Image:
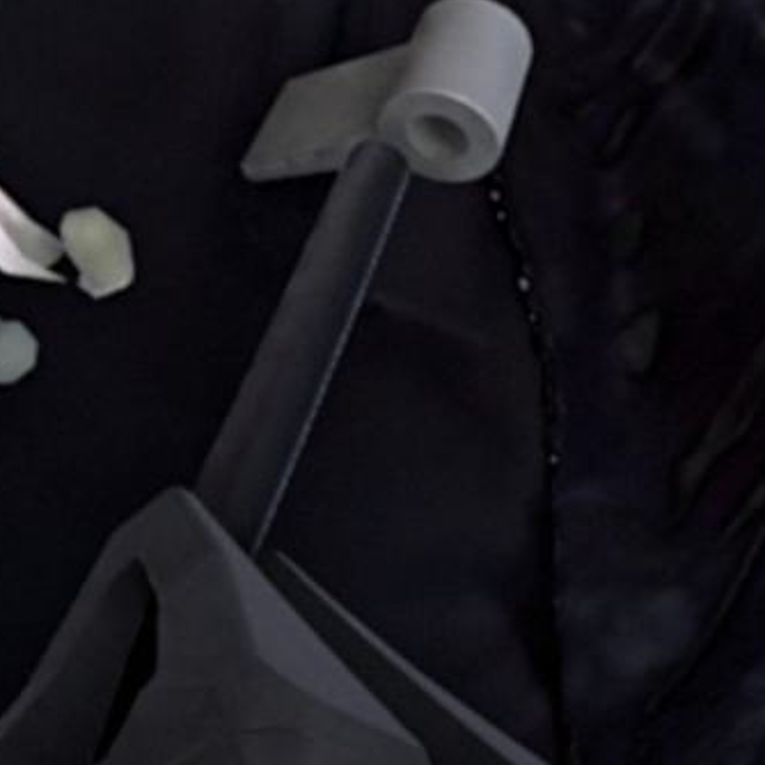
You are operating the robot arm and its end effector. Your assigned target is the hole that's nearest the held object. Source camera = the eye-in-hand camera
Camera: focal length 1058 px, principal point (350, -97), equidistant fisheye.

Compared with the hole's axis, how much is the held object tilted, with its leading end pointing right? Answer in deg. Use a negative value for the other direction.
-0.4
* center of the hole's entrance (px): (437, 138)
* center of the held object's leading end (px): (379, 162)
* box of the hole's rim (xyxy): [406, 114, 469, 161]
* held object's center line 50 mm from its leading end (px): (289, 373)
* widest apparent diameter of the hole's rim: 64 px
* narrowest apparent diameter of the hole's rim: 43 px
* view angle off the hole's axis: 48.1°
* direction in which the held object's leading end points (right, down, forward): [0.31, -0.54, 0.78]
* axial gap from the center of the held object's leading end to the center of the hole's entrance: 11.5 mm
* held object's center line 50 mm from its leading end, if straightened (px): (287, 372)
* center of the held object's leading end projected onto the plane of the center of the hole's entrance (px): (396, 121)
